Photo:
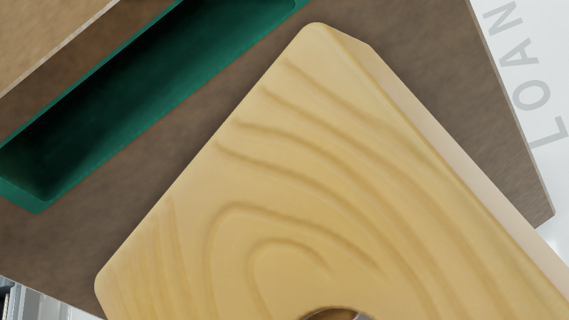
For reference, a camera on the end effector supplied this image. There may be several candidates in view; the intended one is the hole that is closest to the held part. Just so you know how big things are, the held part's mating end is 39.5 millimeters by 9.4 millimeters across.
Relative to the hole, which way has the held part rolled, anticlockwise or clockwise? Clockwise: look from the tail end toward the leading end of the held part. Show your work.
Across its leading end, its midline runs from (119, 280) to (337, 24)
Matched to the hole, that would run from (80, 277) to (362, 46)
So it's rolled about 18° anticlockwise
So: Anticlockwise

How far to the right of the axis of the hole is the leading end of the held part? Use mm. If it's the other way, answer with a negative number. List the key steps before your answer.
Leading end at (217, 165), hole at (141, 83)
Gap along the axis ≈ 16.0 mm
Pushed straight in, it lands at (175, 79)
Its miss has a component of 32.2 px to the right
Scale that way ≈ 8.36 px/mm
Offset = 32.2 / 8.36 = 3.9 mm
So: 3.9

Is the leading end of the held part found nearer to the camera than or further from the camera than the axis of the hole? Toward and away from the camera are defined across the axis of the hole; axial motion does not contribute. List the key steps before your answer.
Leading end at (217, 165), hole at (141, 83)
Gap along the axis ≈ 16.0 mm
Pushed straight in, it lands at (175, 79)
Its miss has a component of 9.0 px further from the camera
Scale that way ≈ 6.61 px/mm
Offset = 9.0 / 6.61 = 1.4 mm
So: Further

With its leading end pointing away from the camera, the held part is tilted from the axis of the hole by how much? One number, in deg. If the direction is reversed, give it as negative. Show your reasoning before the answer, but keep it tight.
If it were straight, the held part would be seen about 47° from end-on
It's seen about 60° from end-on
Its tail end leans 60 - 47 = 13° further from the camera, so its leading end points nearer to the camera
So: -13

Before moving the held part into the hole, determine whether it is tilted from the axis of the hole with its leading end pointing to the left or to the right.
Left

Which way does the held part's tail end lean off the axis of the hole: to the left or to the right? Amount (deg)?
7 deg right

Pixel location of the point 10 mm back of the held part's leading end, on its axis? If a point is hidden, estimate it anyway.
(265, 237)

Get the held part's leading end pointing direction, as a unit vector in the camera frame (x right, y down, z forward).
[-0.53, -0.72, 0.44]
